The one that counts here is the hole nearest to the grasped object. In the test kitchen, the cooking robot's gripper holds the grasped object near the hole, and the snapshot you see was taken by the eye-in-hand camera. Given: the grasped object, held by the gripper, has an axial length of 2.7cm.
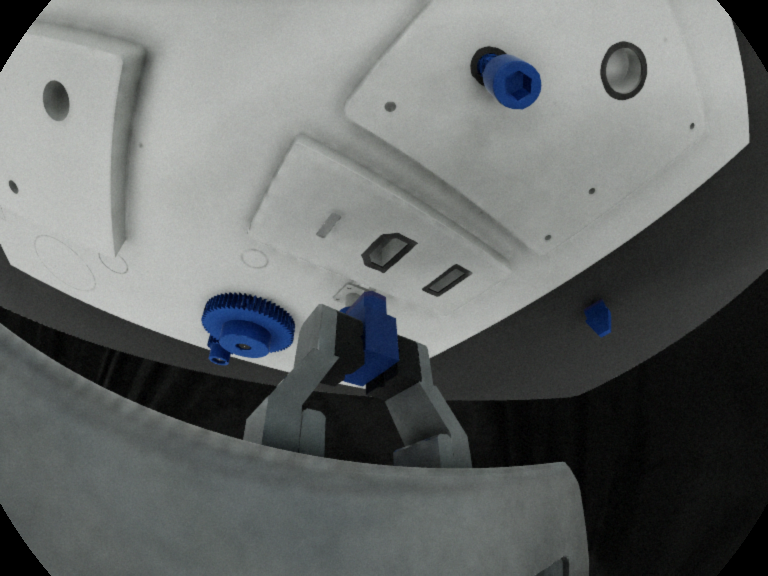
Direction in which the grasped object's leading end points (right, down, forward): [-0.04, -0.71, 0.70]
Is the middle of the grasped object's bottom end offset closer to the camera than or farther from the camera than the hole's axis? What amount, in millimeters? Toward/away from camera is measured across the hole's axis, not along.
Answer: 0.9 mm closer
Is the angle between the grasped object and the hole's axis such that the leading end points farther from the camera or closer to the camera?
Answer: Farther
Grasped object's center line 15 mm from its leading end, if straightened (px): (364, 342)
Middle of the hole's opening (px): (386, 252)
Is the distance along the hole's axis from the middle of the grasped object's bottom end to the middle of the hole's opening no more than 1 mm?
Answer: No
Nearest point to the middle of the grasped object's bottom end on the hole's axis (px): (389, 306)
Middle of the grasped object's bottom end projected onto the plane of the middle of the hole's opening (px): (364, 251)
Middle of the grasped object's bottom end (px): (364, 305)
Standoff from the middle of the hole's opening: 27.2 mm
